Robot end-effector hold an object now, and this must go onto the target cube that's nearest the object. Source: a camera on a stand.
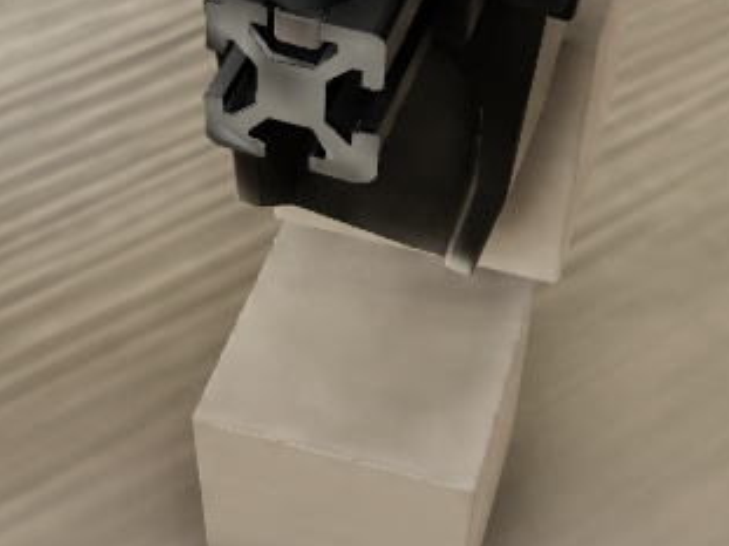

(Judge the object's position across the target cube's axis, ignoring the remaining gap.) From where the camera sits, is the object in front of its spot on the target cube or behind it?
behind

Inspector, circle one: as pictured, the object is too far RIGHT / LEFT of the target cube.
Right

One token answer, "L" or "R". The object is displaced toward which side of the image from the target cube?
R

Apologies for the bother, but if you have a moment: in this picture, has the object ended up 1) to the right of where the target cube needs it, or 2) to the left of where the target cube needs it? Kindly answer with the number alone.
1
